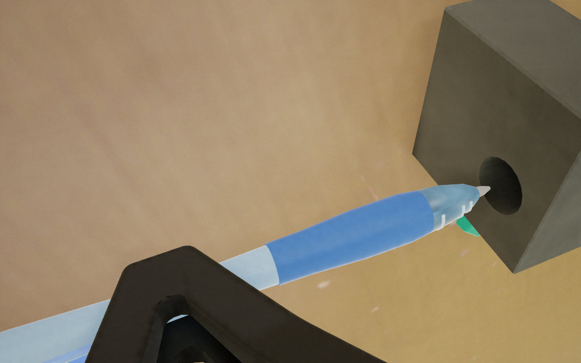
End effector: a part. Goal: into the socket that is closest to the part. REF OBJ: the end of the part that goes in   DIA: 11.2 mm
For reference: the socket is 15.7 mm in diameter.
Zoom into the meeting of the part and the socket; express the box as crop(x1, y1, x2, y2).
crop(251, 33, 581, 363)
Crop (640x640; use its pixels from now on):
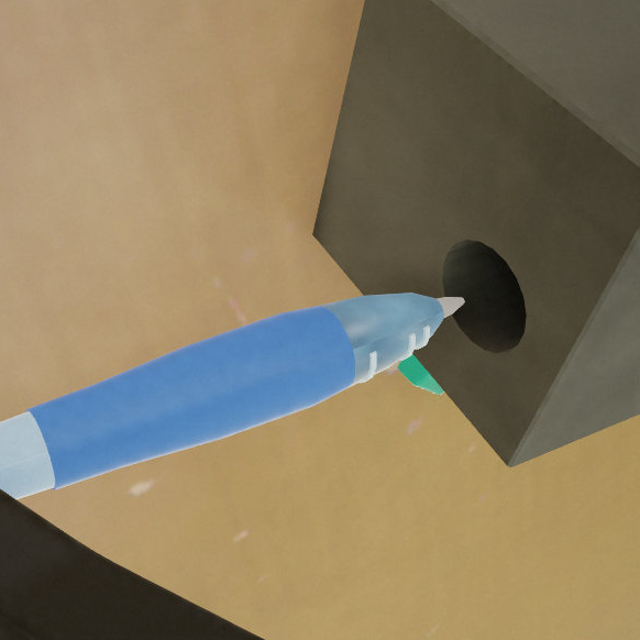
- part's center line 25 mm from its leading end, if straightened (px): (287, 363)
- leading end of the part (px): (462, 300)
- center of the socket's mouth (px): (482, 296)
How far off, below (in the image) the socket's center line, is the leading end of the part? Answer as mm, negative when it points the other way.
-0.4
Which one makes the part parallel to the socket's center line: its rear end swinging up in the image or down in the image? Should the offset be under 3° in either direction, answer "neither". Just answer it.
neither
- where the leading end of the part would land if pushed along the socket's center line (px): (518, 280)
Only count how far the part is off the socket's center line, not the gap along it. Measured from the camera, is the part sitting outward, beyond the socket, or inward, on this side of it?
Inward
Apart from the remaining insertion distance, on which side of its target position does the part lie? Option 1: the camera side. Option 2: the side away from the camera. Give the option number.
1
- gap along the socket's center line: 8.5 mm
